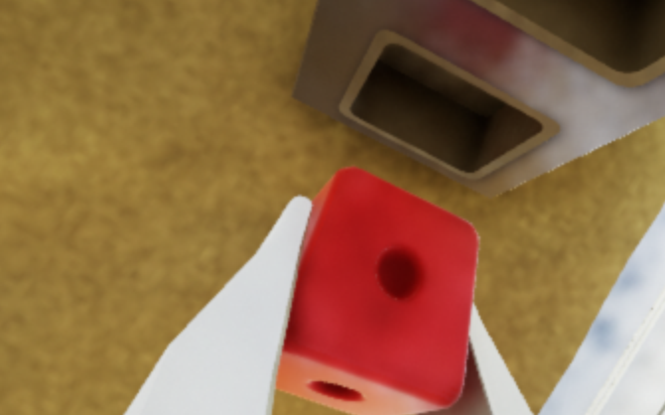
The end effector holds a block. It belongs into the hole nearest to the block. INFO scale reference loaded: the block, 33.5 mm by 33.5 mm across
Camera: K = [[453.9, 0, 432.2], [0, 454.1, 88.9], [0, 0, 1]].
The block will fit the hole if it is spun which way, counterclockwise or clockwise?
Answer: counterclockwise

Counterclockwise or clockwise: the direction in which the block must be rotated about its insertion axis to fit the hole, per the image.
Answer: counterclockwise

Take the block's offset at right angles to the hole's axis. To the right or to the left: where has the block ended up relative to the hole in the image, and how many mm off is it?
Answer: To the left, 3 mm

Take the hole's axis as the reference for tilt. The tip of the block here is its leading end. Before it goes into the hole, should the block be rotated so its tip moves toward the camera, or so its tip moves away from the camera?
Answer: It should be rotated so its tip moves toward the camera.

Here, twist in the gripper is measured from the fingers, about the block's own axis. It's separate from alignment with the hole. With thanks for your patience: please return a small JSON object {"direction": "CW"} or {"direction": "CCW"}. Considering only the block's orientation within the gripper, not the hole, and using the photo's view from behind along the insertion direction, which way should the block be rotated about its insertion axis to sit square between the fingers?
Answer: {"direction": "CW"}

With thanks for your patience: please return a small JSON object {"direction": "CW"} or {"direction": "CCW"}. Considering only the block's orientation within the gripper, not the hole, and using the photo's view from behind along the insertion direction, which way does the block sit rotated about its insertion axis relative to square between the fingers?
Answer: {"direction": "CCW"}

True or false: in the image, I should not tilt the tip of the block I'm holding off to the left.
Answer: True

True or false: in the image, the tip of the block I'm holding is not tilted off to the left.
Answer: False

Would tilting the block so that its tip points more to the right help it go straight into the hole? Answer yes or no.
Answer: yes

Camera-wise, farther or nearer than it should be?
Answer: Farther

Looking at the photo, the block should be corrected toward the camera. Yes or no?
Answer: Yes

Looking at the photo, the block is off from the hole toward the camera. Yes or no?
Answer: No
